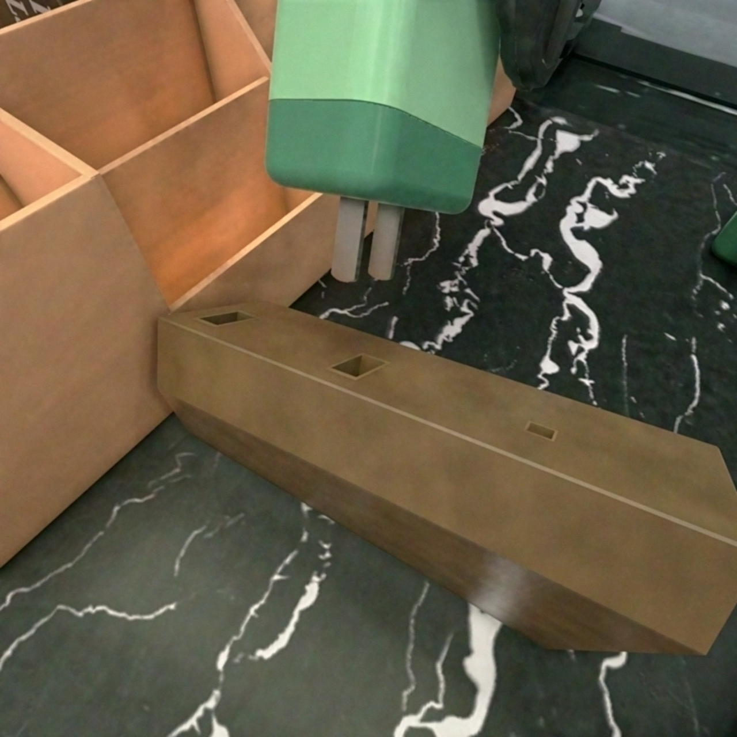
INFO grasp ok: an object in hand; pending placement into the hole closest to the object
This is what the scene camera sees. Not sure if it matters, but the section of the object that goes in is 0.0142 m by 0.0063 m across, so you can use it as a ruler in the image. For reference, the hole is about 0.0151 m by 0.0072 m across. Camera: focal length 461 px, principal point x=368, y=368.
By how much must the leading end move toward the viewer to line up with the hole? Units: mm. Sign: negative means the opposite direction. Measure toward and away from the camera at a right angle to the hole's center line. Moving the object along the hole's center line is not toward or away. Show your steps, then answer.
Leading end at x=362, y=280, hole at x=359, y=365
Gap along the axis ≈ 22.2 mm
Pushed straight in, it lands at x=347, y=375
Its miss has a component of 12.3 px toward the viewer
Scale that way ≈ 1.48 px/mm
Offset = 12.3 / 1.48 = 8.3 mm
Final answer: -8.3

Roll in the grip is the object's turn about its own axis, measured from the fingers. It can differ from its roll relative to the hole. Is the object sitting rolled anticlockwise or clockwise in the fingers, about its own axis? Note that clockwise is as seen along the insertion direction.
clockwise

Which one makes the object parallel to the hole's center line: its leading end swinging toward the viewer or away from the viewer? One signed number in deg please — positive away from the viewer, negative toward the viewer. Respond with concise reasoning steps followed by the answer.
Leading end at x=362, y=280
30 mm back along its center line: x=384, y=125
If it were straight, that would be at x=388, y=125
The difference has a component of 0.4 px away from the viewer
At about 0.78 px/mm, that's 0.4 / 0.78 = 0.5 mm
Its rear end leans asin(0.5 / 30) = 1° that way, so its leading end points toward the viewer
Final answer: 1

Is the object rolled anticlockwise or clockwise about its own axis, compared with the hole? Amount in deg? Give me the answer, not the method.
clockwise, 8 deg

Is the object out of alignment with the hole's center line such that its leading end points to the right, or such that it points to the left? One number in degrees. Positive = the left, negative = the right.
-1

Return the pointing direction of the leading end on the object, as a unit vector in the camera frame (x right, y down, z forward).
[-0.15, 0.93, 0.33]

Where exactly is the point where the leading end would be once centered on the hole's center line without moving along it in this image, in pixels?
x=374, y=276
